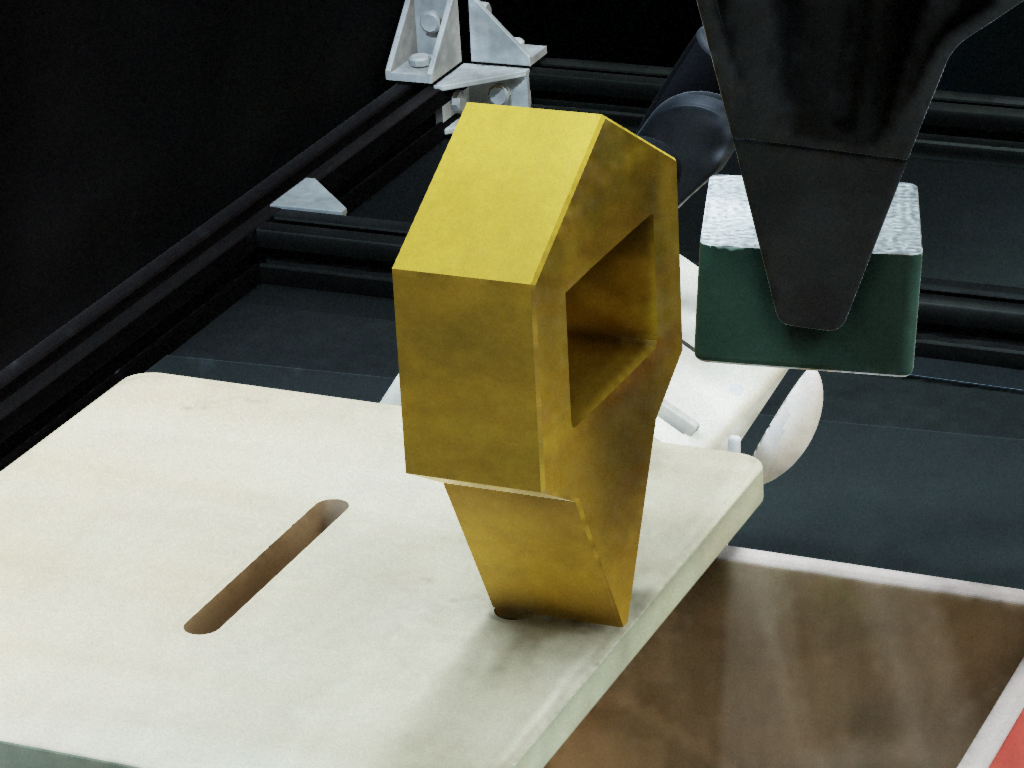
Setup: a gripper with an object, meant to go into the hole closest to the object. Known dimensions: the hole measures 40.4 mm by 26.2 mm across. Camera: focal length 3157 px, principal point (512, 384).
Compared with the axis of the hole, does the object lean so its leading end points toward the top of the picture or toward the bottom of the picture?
down

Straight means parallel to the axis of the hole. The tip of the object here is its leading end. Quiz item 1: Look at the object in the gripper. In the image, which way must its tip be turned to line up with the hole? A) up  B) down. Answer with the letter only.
A

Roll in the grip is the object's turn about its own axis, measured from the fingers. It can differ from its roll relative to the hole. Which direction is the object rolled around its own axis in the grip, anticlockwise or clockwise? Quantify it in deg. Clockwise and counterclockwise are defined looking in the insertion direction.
anticlockwise, 6°

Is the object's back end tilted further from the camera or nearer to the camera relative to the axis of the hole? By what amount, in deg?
further, 19°

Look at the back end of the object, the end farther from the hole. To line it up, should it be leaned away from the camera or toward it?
Toward it

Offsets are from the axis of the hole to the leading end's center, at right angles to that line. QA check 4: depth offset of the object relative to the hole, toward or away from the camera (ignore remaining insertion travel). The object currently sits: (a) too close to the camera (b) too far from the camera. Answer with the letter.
a

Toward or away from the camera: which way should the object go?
Away from the camera

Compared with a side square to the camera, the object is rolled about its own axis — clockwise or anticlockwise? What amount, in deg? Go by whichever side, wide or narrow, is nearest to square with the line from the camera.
anticlockwise, 20°
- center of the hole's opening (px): (613, 319)
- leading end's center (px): (700, 266)
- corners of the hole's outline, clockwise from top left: (565, 290), (653, 211), (657, 346), (571, 432)
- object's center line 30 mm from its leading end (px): (874, 276)
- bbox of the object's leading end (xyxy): [693, 174, 707, 363]
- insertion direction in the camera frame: [-0.91, -0.12, 0.39]
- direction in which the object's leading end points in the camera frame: [-1.00, -0.06, 0.08]
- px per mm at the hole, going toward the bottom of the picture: 5.7
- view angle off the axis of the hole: 69°
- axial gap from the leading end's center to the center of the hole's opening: 16 mm
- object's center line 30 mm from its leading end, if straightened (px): (865, 285)
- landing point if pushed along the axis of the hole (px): (615, 257)
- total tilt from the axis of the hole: 19°
